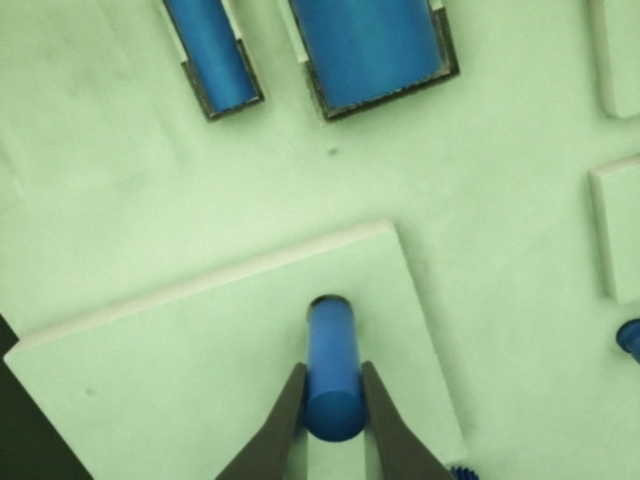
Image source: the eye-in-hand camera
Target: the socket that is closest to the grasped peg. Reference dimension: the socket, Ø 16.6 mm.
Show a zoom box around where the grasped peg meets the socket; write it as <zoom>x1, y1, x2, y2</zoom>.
<zoom>220, 270, 430, 480</zoom>
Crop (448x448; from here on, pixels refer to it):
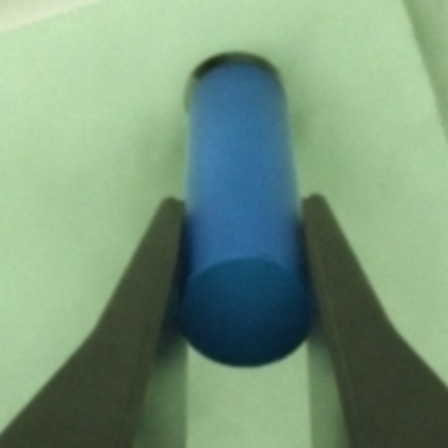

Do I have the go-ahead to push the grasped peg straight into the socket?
Not yet. Swing the grasped peg's tail end 5° farther from the camera, pivoting on its leading end. Then push it straight in.

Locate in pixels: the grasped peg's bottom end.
(238, 105)

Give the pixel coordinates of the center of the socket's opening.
(236, 97)

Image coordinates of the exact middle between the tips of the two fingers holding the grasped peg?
(250, 238)

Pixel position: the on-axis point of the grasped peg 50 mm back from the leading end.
(246, 313)

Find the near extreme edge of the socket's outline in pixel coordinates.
(235, 52)

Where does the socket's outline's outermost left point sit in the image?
(183, 98)

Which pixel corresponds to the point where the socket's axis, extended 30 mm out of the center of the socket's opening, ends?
(237, 218)

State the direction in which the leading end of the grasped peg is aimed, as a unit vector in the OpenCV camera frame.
[0.01, -0.31, 0.95]

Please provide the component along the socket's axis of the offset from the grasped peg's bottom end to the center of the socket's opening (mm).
2 mm

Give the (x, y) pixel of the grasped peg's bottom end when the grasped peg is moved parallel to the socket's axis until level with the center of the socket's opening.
(238, 99)
